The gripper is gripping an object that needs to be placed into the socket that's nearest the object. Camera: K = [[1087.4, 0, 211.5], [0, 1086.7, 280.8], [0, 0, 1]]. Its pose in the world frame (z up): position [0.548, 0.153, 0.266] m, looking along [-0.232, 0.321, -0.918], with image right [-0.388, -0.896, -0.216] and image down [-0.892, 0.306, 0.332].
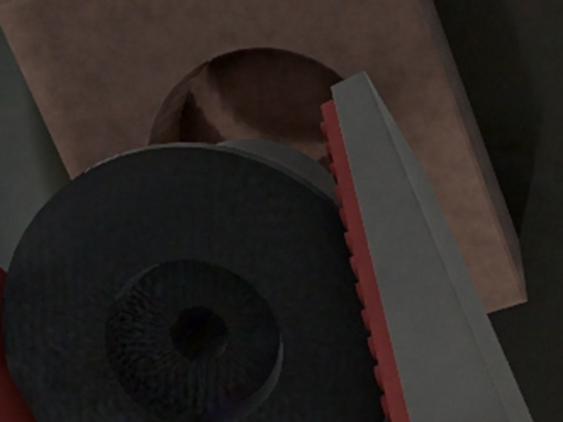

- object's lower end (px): (252, 244)
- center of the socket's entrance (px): (263, 169)
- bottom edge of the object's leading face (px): (251, 343)
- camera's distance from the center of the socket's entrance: 19.4 cm
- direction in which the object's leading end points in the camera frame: [0.21, -0.33, 0.92]
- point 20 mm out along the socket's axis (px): (241, 199)
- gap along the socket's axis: 13 mm
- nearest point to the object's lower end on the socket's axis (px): (249, 188)
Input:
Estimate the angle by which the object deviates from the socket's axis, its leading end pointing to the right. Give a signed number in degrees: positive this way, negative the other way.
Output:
-0.3
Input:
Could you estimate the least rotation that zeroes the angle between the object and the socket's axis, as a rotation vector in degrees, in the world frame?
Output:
[0, 0, 0]
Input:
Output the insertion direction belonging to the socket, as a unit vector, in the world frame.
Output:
[0.00, 0.00, -1.00]
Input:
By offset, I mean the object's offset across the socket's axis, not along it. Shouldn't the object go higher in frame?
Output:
Yes
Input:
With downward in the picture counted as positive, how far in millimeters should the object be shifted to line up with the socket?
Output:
-10 mm
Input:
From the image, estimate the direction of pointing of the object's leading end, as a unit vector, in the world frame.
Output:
[0.00, 0.01, -1.00]
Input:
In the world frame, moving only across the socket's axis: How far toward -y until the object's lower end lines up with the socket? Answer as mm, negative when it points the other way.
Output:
+3
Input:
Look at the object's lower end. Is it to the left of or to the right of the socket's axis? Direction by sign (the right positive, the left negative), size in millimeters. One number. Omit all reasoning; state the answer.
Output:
+1
